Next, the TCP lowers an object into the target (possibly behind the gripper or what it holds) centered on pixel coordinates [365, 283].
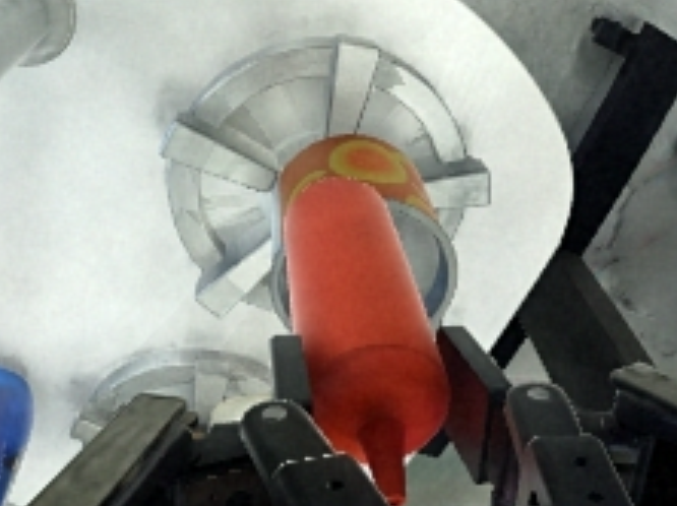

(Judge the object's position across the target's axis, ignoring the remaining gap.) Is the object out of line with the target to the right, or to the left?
left
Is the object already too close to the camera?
Yes
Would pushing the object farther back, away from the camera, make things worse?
No
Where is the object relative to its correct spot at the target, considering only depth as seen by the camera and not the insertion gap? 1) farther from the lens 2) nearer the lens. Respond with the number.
2
